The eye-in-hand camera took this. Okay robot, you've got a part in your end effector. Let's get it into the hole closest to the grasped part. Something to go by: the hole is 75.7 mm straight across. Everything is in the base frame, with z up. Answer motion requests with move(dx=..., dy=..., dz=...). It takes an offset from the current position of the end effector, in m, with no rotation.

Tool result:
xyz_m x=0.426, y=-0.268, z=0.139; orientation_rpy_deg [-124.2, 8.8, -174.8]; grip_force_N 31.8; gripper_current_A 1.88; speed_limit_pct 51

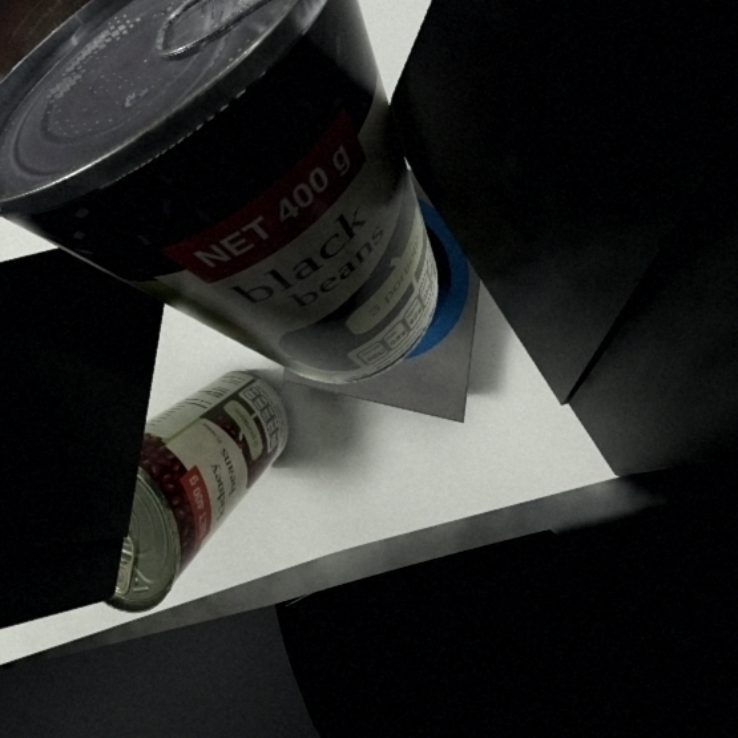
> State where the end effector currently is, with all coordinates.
x=0.426, y=-0.268, z=0.139

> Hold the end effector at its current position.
move(dx=0.000, dy=0.000, dz=0.000)
